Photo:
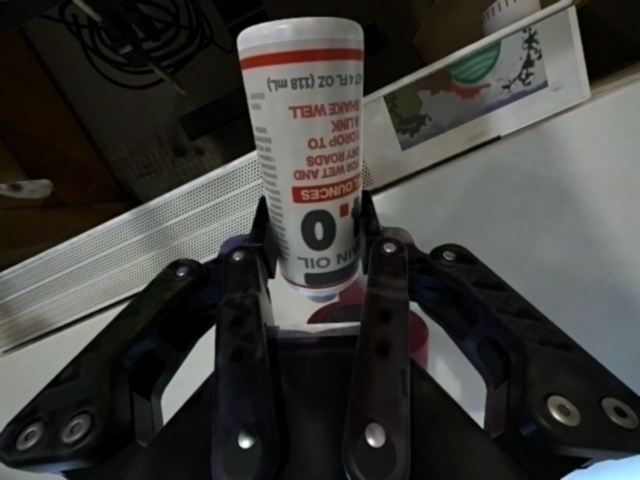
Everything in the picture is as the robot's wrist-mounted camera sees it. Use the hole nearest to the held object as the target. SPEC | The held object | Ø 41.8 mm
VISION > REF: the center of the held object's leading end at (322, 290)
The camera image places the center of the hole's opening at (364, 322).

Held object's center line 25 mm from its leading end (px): (318, 254)
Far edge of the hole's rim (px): (361, 305)
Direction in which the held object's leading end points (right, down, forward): [0.07, 0.85, 0.52]
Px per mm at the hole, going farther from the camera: 0.9
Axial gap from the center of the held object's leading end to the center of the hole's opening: 19.6 mm
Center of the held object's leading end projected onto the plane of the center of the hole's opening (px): (324, 323)

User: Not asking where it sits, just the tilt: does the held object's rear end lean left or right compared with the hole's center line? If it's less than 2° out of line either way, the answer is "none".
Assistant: none

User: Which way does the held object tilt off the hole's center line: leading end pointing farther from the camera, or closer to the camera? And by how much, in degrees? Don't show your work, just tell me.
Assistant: 20° farther

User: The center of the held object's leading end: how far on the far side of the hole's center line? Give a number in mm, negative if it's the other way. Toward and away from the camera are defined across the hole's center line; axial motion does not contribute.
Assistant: 0.6

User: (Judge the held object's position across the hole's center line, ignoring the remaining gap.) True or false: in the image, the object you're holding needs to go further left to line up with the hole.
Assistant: False
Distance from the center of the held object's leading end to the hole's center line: 23.1 mm
